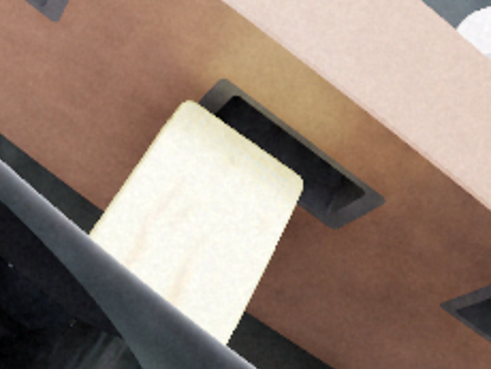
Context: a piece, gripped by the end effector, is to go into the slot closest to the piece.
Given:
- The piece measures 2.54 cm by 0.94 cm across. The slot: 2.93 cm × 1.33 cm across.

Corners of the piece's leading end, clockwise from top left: [188, 95], [308, 179], [281, 199], [168, 120]
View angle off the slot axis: 53°
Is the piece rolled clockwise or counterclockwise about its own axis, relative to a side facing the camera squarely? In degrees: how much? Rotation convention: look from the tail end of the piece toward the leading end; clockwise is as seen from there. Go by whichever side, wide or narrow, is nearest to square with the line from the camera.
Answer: 10° clockwise
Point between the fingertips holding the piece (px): [99, 368]
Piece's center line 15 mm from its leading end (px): [199, 214]
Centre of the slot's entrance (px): [283, 160]
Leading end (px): [236, 149]
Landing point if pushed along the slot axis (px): [243, 138]
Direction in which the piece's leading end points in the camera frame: [0.47, -0.61, 0.64]
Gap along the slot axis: 2.9 mm
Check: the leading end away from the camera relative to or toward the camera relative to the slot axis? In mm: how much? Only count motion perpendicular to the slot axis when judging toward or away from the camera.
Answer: 0.3 mm toward
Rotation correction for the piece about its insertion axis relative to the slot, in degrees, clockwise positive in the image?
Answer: +3
